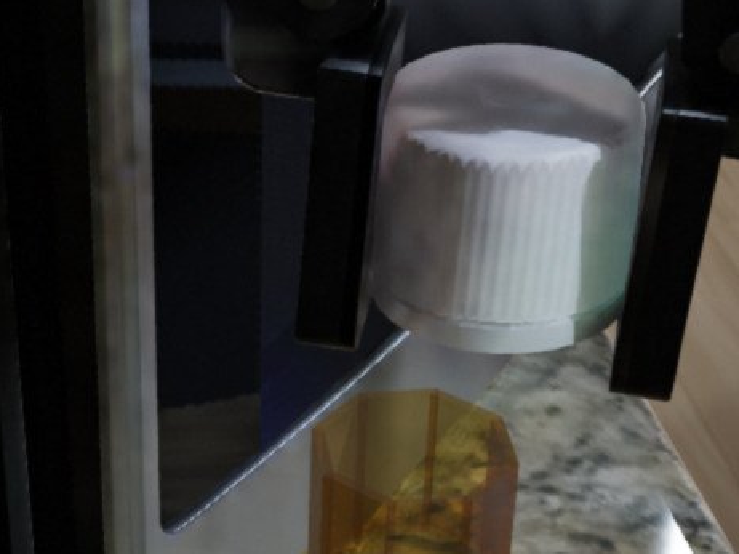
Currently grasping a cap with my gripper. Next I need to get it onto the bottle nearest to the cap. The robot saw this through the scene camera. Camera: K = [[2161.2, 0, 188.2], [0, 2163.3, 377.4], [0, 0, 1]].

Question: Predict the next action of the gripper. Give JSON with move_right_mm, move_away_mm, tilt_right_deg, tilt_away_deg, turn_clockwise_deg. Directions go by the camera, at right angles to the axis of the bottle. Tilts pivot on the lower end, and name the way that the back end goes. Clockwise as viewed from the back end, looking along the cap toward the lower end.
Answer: {"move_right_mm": -8.7, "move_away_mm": -3.2, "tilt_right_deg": 1, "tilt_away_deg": -1, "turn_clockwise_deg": 0}
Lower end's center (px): x=498, y=286
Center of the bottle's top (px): x=414, y=444
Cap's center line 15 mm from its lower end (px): x=504, y=172
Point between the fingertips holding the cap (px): x=483, y=342
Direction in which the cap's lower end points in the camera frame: [0.03, 0.84, 0.54]
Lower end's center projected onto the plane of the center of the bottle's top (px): x=486, y=434
